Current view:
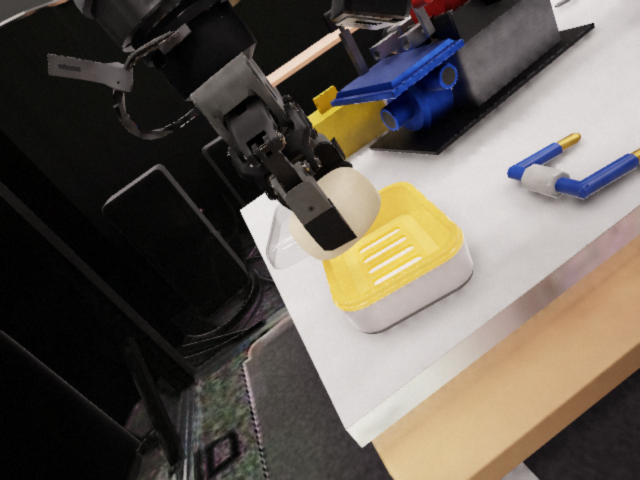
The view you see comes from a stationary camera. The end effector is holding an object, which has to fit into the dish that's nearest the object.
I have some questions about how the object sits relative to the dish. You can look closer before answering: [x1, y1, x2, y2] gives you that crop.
[240, 120, 490, 370]
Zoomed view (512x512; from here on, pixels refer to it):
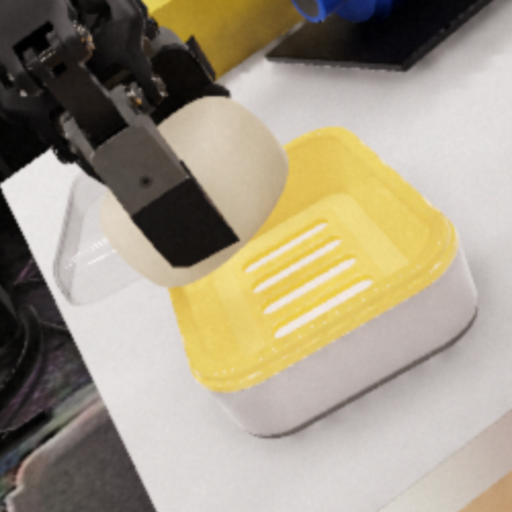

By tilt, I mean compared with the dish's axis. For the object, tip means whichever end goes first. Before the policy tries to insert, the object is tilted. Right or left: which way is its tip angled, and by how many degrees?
Right, 13 degrees

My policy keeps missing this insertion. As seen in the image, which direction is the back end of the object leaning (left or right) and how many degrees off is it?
Left, 13 degrees

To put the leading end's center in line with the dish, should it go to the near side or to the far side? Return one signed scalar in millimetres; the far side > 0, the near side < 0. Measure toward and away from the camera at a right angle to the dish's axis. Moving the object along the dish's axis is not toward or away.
0.9

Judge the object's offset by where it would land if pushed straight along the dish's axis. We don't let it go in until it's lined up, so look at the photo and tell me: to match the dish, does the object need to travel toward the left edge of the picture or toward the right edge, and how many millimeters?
Toward the right edge, 14.8 mm
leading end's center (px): (220, 218)
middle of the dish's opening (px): (276, 230)
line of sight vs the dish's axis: 62 degrees
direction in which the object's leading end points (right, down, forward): [0.69, 0.62, 0.37]
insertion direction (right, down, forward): [0.51, 0.75, 0.42]
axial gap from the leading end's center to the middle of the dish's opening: 16.3 mm
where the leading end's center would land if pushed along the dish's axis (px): (242, 252)
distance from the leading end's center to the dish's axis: 14.8 mm
